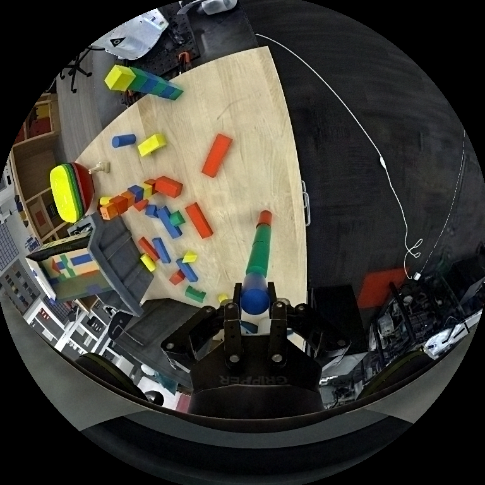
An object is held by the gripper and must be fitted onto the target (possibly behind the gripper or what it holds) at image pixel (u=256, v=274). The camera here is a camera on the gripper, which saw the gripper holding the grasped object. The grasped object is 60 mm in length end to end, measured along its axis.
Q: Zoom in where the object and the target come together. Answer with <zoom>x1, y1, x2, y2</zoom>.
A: <zoom>200, 240, 310, 350</zoom>
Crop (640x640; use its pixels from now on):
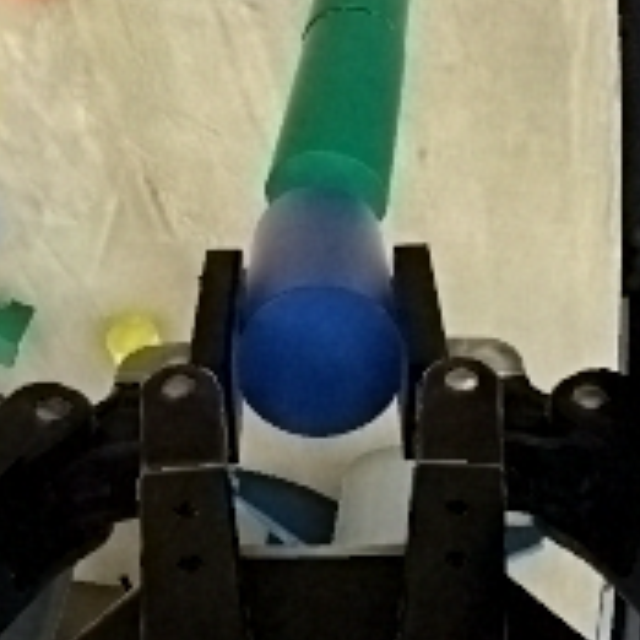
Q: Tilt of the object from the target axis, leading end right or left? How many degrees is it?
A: Left, 4.3 degrees
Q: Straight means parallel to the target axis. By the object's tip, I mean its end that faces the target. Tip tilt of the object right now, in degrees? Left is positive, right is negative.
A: +4.3°
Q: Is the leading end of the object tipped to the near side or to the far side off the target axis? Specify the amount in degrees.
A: Far side, 27.7 degrees
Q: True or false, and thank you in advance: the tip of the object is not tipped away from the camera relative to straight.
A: False
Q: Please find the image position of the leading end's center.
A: [317, 246]
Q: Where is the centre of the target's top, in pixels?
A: [325, 199]
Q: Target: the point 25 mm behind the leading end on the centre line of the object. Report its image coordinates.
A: [318, 288]
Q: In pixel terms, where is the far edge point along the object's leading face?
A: [307, 306]
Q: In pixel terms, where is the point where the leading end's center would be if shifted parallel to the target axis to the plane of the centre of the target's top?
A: [327, 200]
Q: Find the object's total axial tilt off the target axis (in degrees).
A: 28.0 degrees
